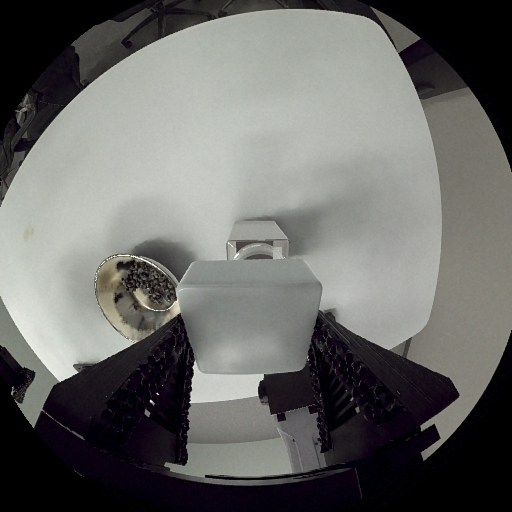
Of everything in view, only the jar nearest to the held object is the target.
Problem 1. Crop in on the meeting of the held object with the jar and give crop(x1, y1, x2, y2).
crop(160, 140, 390, 370)
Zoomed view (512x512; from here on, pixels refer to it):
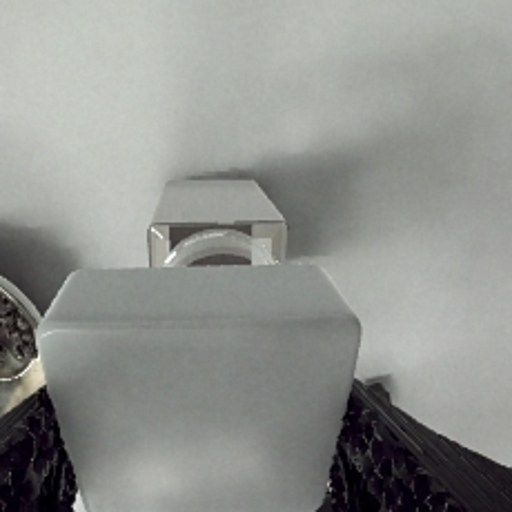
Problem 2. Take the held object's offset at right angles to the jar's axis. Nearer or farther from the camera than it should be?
nearer
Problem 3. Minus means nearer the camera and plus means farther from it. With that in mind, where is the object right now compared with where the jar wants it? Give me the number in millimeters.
-13 mm
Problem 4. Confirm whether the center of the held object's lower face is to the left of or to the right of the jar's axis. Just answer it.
Left
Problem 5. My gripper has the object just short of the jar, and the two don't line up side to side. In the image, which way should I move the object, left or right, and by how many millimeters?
Right, 9 mm
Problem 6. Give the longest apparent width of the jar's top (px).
134
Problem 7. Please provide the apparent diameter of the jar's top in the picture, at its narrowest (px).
117
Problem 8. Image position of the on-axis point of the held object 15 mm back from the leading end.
(201, 416)
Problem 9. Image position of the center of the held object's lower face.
(199, 376)
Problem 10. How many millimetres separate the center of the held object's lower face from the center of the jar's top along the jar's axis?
59 mm
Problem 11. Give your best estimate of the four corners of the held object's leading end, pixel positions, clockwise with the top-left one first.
(63, 268), (329, 262), (303, 449), (100, 455)
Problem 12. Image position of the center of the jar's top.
(222, 310)
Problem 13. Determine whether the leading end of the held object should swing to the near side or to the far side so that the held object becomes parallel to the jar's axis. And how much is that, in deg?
1.8° to the far side
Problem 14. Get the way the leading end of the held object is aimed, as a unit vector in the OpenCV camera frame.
[-0.05, -0.37, 0.93]
